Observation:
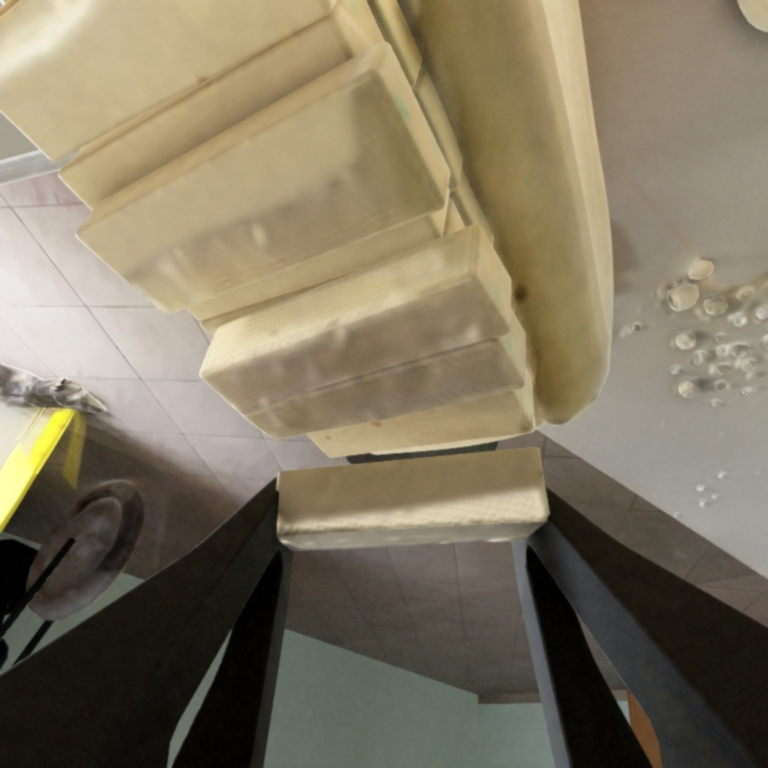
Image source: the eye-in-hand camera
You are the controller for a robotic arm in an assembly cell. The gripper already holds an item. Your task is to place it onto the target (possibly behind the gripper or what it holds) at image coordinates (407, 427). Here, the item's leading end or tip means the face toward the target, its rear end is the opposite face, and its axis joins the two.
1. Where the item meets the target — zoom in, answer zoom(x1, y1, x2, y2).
zoom(200, 200, 670, 670)
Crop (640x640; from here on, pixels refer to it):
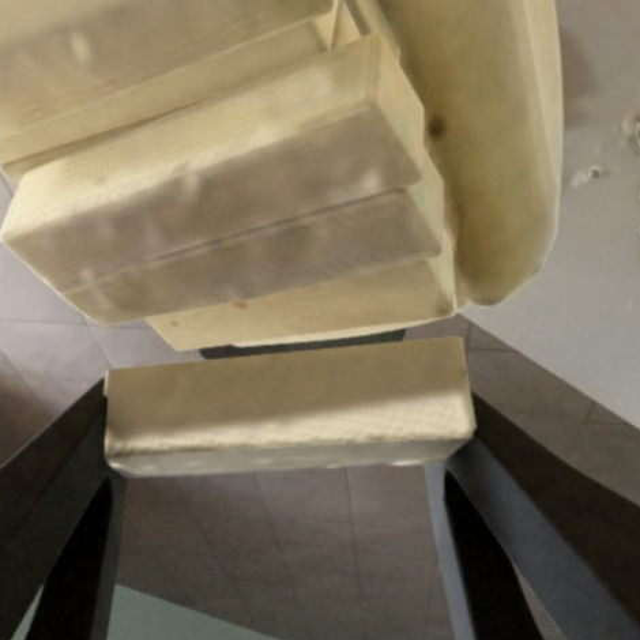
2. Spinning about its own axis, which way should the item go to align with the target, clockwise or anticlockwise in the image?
It should go anticlockwise.
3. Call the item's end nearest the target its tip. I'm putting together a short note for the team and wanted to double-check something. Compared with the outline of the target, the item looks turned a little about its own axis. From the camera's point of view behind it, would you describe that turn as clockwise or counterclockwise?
Clockwise
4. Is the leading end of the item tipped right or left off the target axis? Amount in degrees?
10.2° left
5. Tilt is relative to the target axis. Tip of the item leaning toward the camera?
Yes
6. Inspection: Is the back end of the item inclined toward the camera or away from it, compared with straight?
The back end is inclined 10.3° away from the camera.
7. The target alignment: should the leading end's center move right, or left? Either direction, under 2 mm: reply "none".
none
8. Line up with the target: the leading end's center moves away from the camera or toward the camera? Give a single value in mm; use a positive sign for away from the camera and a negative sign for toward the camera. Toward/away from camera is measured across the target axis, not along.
-1.9
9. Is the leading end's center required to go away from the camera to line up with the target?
No
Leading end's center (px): [274, 372]
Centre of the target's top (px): [282, 310]
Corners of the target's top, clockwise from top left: [125, 302], [424, 251], [457, 317], [176, 354]
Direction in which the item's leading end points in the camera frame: [-0.01, -0.89, 0.46]
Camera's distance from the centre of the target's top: 11.3 cm
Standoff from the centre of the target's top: 9.6 mm
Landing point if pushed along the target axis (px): [283, 317]
